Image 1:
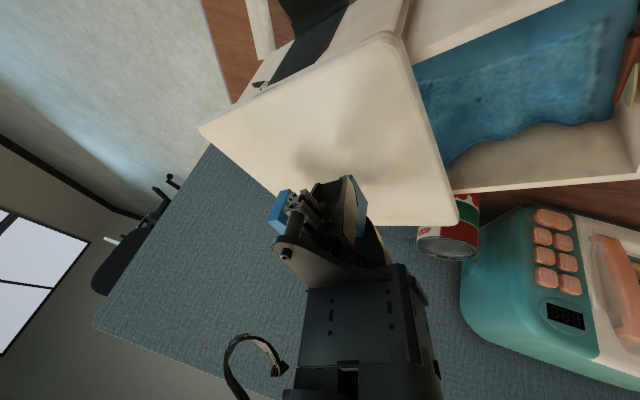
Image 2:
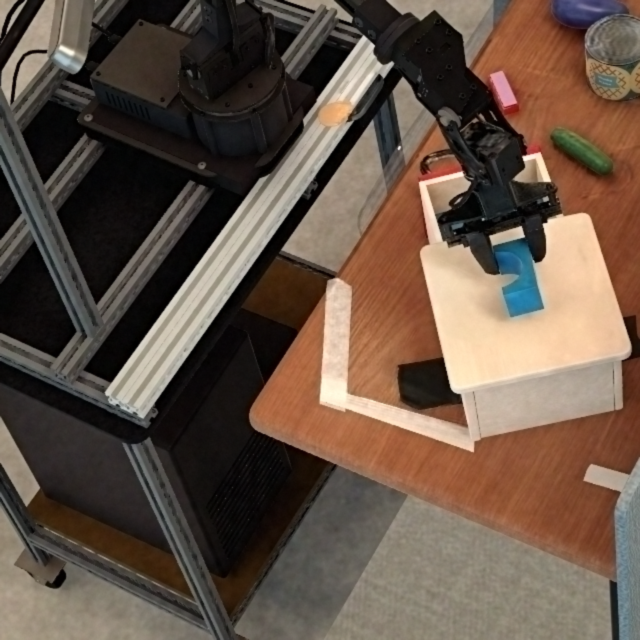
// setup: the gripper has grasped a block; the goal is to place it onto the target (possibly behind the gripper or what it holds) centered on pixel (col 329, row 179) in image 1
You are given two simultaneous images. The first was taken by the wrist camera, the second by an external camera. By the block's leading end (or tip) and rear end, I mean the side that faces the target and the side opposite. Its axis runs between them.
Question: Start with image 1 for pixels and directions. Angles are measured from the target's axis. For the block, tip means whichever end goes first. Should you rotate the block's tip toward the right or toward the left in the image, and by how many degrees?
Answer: Toward the right, 2.4°

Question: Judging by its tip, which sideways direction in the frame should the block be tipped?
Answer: Right

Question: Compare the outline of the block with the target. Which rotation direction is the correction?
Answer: Counterclockwise

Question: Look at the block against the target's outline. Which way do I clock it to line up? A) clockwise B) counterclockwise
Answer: B

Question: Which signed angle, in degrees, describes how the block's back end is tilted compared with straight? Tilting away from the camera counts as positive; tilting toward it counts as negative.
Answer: -11.1°
